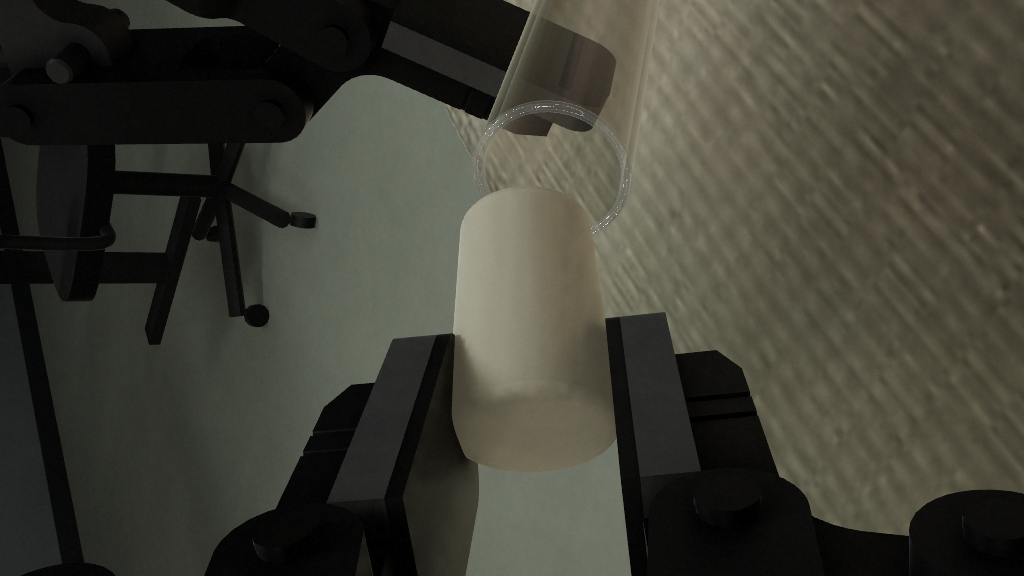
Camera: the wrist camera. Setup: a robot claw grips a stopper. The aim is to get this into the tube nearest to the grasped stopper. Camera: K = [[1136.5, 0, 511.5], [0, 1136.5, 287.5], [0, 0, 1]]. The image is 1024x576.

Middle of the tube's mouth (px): [550, 177]
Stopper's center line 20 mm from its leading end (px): [531, 359]
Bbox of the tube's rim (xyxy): [482, 114, 620, 236]
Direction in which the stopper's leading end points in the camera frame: [-0.02, -0.81, 0.59]
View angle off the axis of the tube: 31°
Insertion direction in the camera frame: [0.17, -0.57, 0.80]
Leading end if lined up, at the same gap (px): [546, 193]
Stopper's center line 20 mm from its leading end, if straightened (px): [497, 319]
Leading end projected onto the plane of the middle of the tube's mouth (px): [530, 208]
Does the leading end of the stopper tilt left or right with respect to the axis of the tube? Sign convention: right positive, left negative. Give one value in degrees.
-14
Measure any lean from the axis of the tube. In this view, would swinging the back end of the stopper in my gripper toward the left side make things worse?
No
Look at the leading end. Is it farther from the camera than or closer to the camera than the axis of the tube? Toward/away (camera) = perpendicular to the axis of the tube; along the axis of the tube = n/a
Farther
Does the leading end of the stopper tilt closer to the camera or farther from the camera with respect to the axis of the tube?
Closer
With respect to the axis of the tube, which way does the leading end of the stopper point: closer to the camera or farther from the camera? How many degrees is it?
16° closer
